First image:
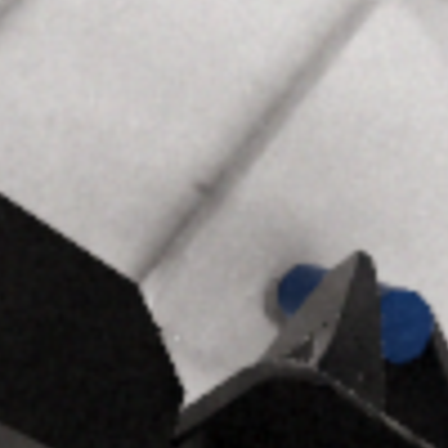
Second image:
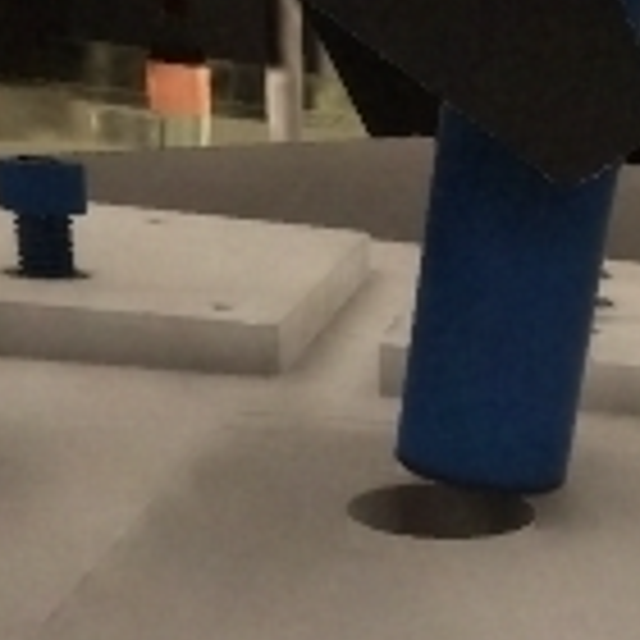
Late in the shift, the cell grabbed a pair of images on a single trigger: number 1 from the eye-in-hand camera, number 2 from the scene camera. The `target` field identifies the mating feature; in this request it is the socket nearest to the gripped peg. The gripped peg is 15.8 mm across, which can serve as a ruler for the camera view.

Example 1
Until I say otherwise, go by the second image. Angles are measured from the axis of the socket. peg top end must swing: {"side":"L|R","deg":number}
{"side":"L","deg":6.8}
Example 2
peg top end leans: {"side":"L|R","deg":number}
{"side":"R","deg":6.8}
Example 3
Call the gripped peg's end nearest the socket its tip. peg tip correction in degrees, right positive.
6.8
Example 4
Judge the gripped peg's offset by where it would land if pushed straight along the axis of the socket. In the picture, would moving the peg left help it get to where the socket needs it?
Yes
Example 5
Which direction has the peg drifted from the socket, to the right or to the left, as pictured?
It has drifted to the right.
